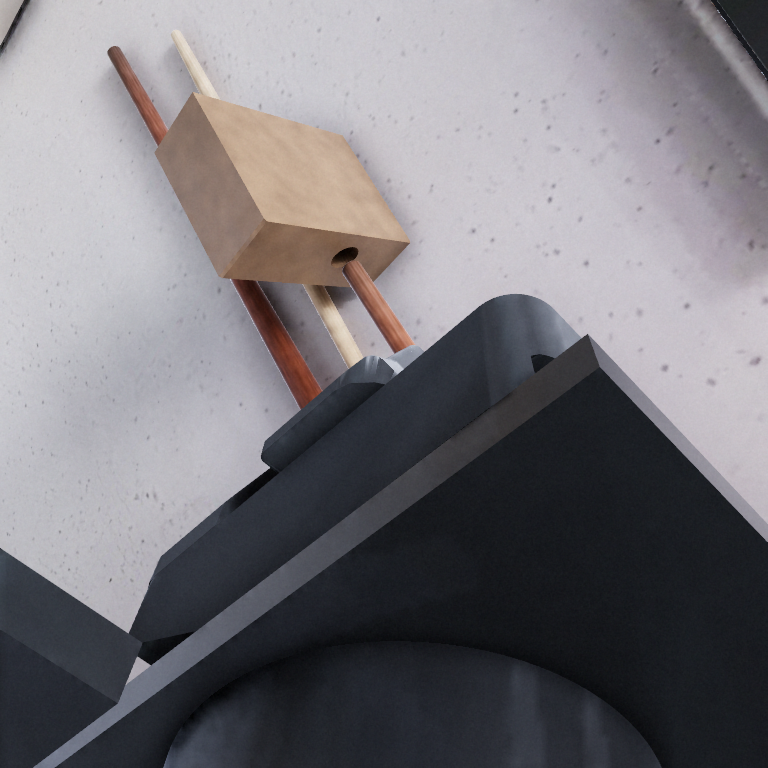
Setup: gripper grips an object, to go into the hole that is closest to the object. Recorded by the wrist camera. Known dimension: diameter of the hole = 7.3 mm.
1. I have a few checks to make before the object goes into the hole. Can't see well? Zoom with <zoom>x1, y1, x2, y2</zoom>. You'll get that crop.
<zoom>290, 200, 450, 360</zoom>
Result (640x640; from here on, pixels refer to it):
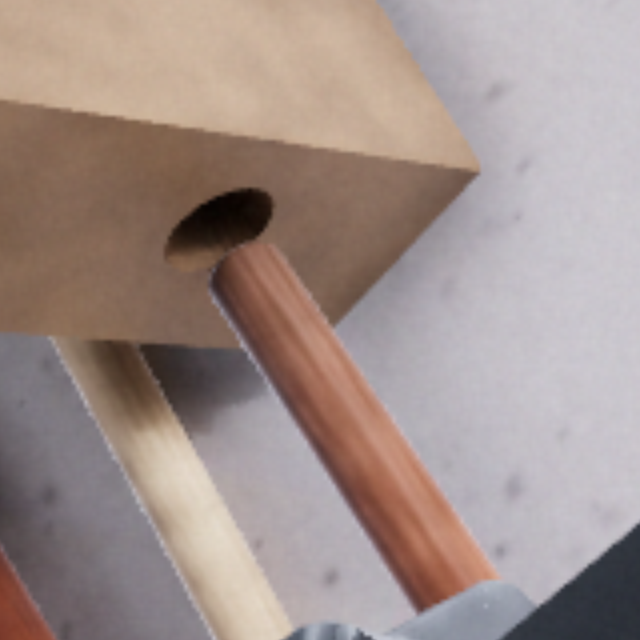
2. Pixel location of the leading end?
(236, 260)
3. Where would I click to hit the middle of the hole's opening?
(219, 230)
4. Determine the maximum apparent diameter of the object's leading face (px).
82 px
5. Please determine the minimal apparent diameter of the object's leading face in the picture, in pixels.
32 px
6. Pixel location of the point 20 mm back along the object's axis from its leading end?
(415, 531)
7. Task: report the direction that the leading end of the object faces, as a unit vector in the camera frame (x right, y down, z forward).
[-0.52, -0.81, 0.26]
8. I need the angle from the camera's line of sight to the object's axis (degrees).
66.8°
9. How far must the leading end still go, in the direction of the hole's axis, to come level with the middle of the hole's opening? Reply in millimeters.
2.5 mm
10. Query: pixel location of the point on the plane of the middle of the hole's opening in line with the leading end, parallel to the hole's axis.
(218, 228)
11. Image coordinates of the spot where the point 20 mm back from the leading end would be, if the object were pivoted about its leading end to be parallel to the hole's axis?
(397, 530)
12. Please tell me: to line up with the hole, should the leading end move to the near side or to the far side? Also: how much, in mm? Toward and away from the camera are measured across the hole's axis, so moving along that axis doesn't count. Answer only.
Far side, 0.2 mm
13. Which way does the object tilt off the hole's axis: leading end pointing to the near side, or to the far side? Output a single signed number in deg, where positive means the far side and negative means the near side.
-5.0
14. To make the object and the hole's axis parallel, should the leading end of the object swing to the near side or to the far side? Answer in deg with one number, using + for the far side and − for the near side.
5.0
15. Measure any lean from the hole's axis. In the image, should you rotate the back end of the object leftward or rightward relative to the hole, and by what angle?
Leftward, 2.3°
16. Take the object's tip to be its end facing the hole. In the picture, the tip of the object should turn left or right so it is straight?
right
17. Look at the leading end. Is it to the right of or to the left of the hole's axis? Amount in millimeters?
0.0 mm
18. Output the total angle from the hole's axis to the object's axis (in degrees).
5.5°
